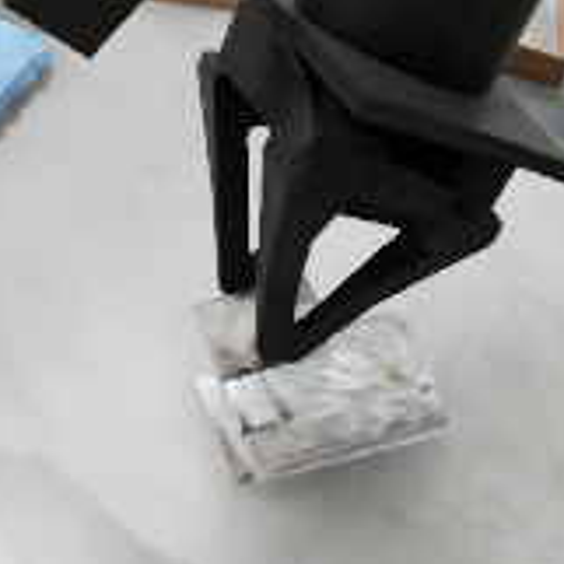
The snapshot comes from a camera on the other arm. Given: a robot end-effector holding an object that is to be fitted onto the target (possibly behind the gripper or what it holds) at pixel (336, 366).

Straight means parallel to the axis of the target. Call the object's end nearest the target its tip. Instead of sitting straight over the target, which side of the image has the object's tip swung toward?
Right
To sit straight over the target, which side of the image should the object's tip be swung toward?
Left
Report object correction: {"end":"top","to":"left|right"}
{"end":"top","to":"right"}
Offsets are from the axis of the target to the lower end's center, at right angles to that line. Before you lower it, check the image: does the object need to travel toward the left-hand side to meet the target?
No
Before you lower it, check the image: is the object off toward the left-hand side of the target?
Yes
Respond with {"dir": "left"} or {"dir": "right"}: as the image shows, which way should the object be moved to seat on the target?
{"dir": "right"}
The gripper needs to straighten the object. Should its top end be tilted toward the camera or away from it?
toward
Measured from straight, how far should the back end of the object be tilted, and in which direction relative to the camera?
7°, toward the camera
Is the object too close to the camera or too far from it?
Too close
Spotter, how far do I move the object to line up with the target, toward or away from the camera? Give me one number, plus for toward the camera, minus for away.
-13 mm
